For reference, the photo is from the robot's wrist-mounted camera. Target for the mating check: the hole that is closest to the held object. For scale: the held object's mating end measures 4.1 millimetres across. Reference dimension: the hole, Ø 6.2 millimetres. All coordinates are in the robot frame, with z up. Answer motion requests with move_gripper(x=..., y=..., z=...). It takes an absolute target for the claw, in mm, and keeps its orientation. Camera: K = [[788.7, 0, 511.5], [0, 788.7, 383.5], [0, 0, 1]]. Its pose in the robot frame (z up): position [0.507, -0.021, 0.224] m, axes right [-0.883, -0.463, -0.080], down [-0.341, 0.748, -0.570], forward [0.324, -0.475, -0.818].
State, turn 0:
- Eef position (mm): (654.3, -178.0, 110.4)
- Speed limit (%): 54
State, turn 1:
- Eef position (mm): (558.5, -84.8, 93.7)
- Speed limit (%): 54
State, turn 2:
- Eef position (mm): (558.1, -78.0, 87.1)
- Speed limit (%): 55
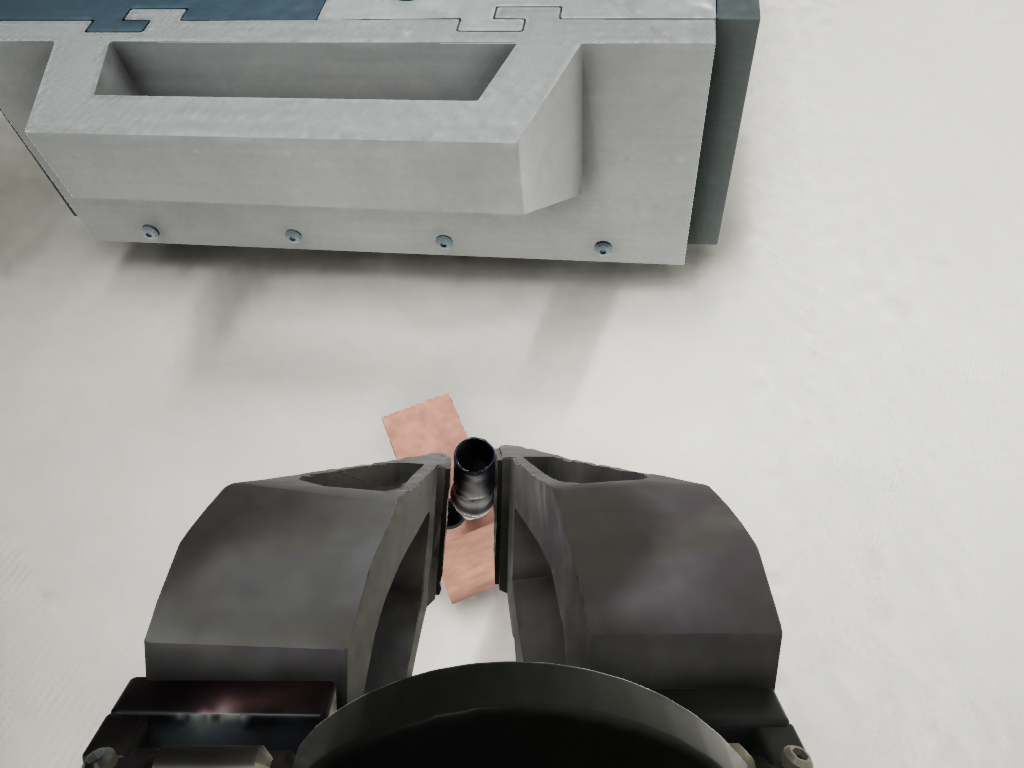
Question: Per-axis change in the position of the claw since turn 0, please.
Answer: (-96.2, 100.0, -23.3)

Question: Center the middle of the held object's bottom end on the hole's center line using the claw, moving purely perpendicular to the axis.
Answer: move_gripper(x=562.5, y=-76.3, z=87.1)
